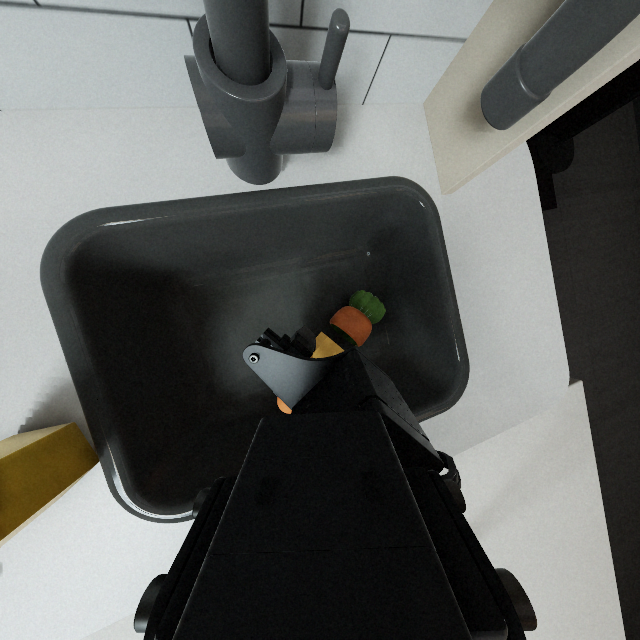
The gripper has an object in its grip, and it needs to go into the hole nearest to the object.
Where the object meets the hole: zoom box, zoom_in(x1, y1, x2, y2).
zoom_in(240, 280, 420, 460)
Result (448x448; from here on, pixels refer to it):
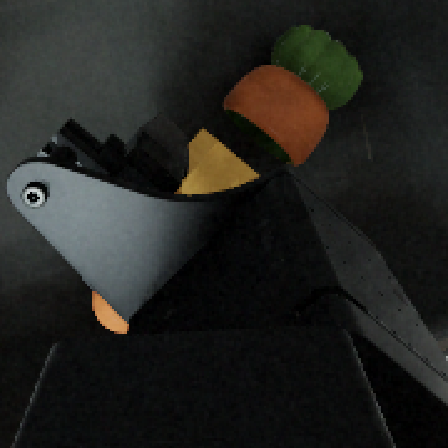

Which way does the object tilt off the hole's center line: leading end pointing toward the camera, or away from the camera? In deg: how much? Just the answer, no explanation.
6 degrees toward

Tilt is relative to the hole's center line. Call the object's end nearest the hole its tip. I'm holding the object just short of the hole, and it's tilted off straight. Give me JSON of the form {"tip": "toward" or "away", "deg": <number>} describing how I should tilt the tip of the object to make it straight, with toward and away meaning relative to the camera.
{"tip": "away", "deg": 6}

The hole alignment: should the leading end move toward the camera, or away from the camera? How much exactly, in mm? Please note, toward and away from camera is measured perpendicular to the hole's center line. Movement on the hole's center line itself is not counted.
Unclear from this view: somewhere between 5 mm away and 27 mm away. I'd look again from closer, or from another side.

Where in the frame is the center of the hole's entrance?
(258, 136)

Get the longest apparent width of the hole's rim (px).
84

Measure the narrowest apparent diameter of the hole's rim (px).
14

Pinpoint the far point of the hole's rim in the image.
(254, 141)

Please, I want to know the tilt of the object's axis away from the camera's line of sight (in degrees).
90

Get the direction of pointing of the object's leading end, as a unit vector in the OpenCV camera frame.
[0.64, -0.77, 0.05]

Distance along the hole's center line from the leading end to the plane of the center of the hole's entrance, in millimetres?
12 mm

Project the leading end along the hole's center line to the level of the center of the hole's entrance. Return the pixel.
(262, 129)

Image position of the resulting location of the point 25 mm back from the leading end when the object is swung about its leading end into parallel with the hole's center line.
(189, 218)
